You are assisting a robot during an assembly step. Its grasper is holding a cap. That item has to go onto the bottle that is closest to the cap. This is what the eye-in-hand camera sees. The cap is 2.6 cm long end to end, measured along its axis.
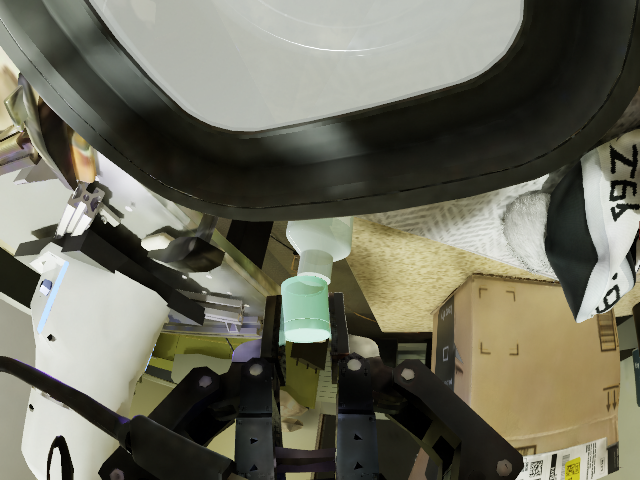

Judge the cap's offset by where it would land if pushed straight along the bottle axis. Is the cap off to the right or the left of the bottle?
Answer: It's off to the left.
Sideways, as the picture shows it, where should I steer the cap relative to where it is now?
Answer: Further right
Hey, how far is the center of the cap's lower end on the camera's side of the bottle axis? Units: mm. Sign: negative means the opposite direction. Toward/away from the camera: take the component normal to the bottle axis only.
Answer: 8.4
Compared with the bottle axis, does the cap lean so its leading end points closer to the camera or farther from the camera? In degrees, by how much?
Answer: 4 degrees farther
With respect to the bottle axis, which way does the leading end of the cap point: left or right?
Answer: Left
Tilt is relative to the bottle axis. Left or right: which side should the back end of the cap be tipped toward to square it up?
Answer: Left
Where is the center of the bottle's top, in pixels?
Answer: x=313, y=279
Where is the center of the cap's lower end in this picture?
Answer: x=304, y=285
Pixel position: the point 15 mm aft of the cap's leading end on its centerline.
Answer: x=305, y=314
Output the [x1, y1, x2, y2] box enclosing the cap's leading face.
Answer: [281, 275, 327, 295]
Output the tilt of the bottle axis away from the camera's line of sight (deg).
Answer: 67
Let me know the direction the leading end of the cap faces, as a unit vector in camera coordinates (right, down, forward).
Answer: [-0.05, -0.83, 0.55]
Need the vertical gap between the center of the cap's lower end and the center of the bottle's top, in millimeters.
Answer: 7.5
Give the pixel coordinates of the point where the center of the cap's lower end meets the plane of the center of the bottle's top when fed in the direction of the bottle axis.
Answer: x=306, y=271
